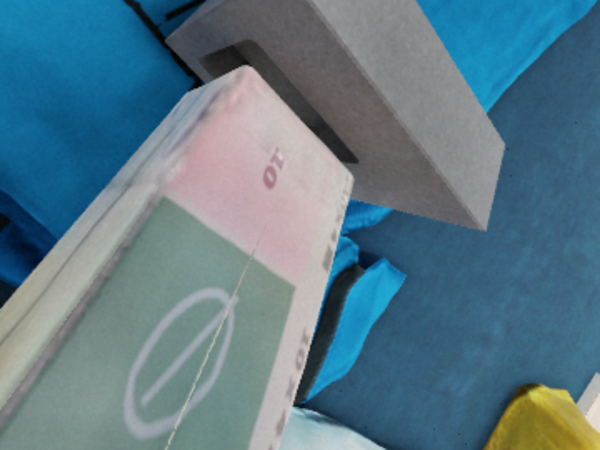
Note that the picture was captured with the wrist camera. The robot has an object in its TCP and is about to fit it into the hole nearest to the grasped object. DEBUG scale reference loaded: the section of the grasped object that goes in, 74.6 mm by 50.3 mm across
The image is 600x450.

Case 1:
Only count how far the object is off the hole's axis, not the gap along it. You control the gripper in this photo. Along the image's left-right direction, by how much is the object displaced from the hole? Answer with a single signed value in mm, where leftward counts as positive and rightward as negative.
-4.0 mm
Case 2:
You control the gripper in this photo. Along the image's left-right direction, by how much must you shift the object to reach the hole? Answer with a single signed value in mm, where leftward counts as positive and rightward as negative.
+4.0 mm
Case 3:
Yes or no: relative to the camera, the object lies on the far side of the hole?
Yes
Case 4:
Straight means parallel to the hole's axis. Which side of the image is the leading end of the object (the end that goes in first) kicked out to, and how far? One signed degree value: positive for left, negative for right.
5°
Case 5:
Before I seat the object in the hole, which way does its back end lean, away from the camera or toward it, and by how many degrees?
Toward the camera, by 12 degrees.
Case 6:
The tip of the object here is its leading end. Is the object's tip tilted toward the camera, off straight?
No.
